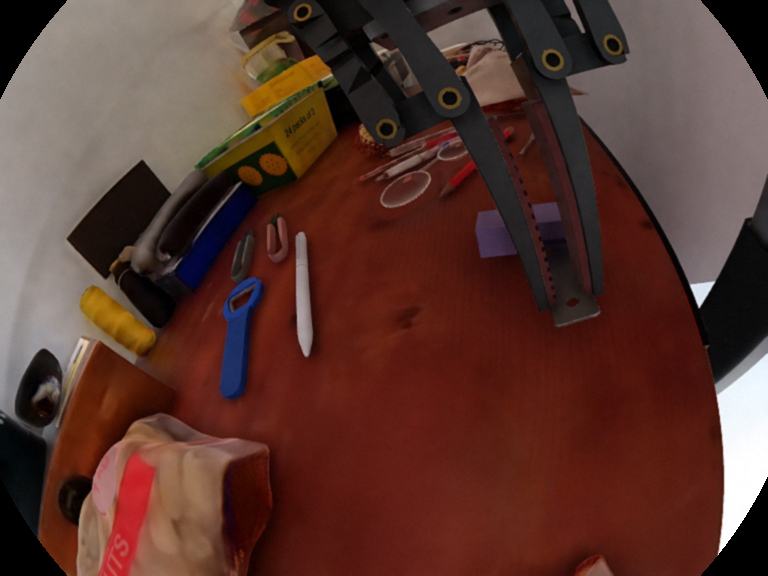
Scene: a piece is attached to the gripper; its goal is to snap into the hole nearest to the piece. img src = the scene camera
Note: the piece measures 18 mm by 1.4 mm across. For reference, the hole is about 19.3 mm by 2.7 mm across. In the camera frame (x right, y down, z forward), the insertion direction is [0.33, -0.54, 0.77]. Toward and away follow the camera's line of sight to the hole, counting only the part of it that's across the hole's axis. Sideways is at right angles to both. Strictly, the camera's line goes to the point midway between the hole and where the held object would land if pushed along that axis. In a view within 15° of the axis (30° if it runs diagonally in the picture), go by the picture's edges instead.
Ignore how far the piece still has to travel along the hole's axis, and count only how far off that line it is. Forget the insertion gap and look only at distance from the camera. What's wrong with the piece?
Too far from the camera.
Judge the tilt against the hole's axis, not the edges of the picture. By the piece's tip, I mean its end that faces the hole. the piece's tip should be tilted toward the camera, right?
no
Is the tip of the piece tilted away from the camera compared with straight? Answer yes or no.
no
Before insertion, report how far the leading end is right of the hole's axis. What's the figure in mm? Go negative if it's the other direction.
0.1
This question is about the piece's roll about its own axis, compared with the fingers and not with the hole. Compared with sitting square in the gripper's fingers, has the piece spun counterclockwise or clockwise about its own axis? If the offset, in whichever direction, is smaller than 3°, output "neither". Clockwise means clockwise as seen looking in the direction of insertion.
neither
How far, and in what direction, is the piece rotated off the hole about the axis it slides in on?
12 degrees counterclockwise
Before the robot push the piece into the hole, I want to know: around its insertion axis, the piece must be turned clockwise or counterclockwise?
Clockwise
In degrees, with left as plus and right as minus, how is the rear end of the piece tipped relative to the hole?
-3°
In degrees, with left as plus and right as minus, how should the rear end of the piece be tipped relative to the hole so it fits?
+3°
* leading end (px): (552, 253)
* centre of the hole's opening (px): (548, 242)
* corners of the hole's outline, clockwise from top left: (528, 241), (567, 237), (567, 243), (529, 246)
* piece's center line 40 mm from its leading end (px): (573, 306)
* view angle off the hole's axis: 26°
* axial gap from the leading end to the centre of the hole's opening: 1.9 mm
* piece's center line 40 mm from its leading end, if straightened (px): (567, 302)
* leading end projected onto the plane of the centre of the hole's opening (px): (551, 251)
